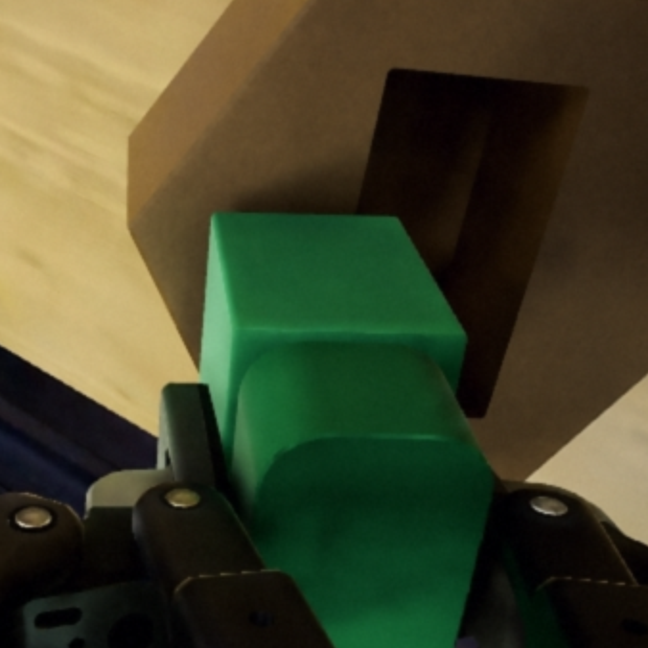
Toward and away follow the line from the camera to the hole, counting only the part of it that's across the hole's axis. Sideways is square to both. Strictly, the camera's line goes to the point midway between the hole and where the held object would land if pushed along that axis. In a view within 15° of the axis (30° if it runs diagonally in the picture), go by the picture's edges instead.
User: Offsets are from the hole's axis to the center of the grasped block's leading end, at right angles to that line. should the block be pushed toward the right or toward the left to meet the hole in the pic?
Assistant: toward the right

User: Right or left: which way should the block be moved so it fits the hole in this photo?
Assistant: right

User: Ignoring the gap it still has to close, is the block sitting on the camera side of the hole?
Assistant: No

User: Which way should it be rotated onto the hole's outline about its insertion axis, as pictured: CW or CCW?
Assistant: CW

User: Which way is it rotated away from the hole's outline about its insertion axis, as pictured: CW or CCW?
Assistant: CCW
